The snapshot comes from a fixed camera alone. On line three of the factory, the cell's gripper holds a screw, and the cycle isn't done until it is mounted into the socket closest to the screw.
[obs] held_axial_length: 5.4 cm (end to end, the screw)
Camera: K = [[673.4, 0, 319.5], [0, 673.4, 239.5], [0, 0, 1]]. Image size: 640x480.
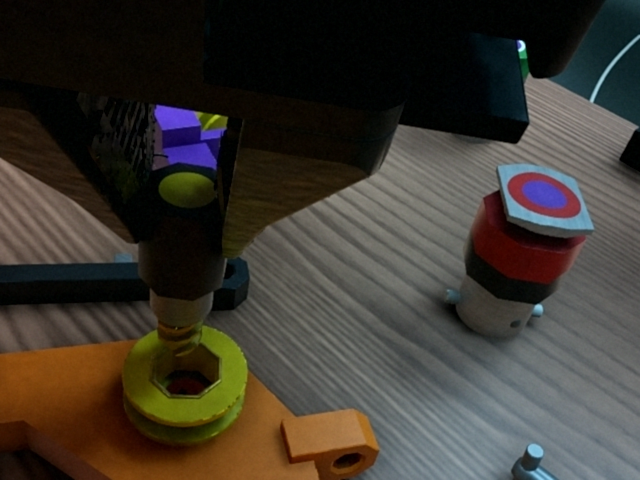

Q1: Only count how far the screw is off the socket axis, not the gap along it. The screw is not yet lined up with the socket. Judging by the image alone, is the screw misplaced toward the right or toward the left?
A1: Toward the left
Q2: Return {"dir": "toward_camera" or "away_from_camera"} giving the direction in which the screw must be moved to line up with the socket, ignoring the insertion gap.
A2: {"dir": "toward_camera"}
